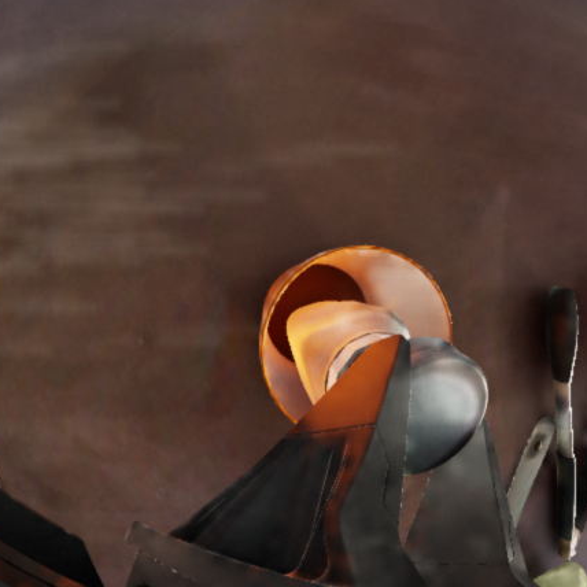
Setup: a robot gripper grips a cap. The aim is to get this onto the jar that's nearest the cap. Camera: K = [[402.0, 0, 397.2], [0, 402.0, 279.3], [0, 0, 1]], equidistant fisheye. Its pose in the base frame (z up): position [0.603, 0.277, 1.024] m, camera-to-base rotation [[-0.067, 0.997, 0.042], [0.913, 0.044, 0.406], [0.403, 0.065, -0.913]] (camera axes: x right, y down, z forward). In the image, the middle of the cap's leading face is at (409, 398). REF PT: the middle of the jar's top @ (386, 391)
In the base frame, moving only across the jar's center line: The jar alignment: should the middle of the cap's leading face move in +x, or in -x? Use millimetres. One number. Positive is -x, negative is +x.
-0.8
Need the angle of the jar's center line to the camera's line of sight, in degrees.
29°
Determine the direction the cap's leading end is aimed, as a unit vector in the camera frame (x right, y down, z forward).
[-0.45, -0.26, 0.85]
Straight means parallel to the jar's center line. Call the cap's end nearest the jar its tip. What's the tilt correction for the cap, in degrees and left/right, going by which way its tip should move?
3° right
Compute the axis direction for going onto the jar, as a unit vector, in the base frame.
[0.00, 0.00, -1.00]
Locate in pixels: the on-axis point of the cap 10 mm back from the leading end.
(426, 415)
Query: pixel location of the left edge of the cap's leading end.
(345, 411)
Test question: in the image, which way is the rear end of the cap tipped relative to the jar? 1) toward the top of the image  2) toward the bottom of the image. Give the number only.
2
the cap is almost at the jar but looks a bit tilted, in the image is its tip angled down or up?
its tip is angled up.
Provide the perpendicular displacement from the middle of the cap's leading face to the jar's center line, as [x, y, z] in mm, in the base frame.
[0.8, -3.6, 0.0]
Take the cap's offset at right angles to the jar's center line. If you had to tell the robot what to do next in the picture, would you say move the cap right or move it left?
I'd say move it left.
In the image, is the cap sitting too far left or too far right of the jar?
Right
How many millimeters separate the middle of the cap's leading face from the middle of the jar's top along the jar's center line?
10.4 mm
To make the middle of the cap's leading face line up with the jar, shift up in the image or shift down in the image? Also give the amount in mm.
Down, 0.6 mm
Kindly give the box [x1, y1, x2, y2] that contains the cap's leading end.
[345, 336, 466, 453]
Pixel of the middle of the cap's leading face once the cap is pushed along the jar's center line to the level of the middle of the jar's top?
(396, 388)
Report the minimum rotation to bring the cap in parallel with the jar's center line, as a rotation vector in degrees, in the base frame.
[4, -11, 0]
